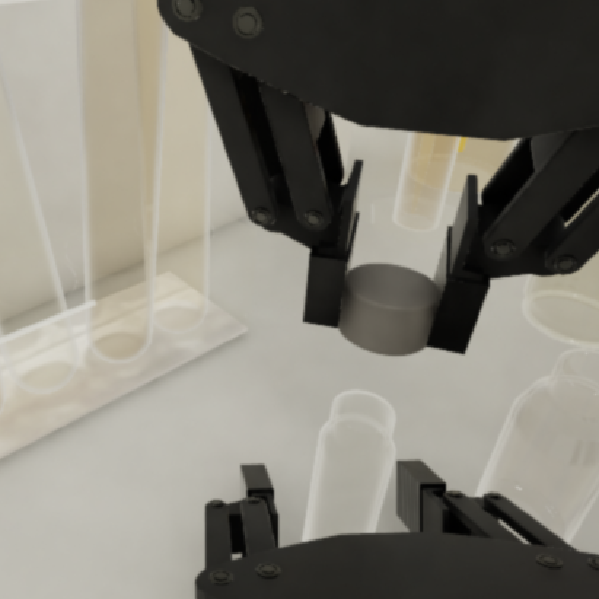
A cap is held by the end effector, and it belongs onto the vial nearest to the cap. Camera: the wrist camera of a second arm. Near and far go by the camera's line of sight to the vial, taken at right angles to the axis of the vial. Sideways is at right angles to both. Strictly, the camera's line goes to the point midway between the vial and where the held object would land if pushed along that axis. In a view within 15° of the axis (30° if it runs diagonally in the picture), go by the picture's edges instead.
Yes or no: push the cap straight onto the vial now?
No. Tilt the cap's back end 5° towards the camera, pivoting on its leading end. Move the cap 5.7 mm away from the camera. Then push it straight on.
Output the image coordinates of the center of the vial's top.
(364, 407)
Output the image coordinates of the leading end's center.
(382, 330)
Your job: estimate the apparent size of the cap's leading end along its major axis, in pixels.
95
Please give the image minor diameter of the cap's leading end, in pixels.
47
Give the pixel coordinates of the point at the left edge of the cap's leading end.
(336, 320)
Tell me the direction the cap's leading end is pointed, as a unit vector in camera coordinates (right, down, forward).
[-0.04, 0.88, 0.47]
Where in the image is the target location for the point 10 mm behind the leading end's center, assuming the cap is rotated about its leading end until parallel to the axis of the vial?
(390, 294)
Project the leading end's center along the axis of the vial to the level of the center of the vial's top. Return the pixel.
(362, 423)
